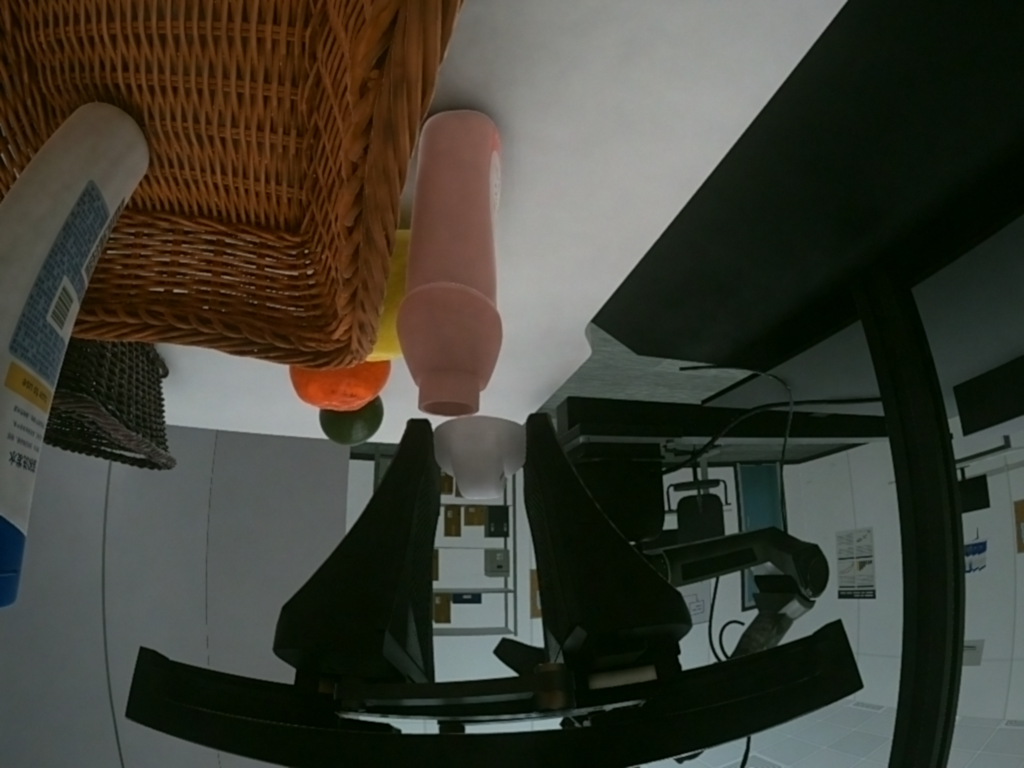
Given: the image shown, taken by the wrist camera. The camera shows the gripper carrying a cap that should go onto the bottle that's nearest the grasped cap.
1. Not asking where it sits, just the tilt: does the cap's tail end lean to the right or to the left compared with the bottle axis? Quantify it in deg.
0°

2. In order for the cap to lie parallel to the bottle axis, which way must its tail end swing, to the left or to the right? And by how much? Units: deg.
0°

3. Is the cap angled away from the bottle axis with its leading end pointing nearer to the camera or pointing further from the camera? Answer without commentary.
Further

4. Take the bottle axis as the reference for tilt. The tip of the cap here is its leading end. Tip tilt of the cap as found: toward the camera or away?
As found, the tip is tilted 9° away from the camera.

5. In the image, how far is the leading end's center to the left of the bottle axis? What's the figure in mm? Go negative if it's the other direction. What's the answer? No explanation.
-10

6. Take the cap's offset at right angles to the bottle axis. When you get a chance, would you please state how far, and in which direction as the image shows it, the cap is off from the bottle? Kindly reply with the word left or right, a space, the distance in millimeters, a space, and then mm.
right 10 mm
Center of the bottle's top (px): x=448, y=409
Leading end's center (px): x=480, y=433
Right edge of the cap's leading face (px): x=528, y=434
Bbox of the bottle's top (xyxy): [417, 399, 479, 417]
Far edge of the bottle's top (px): x=449, y=417
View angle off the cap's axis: 68°
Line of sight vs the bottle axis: 74°
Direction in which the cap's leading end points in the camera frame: [-0.02, -0.88, 0.47]
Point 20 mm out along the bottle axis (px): x=447, y=473
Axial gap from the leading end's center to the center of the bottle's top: 8 mm
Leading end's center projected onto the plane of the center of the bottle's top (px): x=481, y=407
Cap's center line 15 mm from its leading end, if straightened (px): x=480, y=483
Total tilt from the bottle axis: 9°
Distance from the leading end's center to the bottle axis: 10 mm
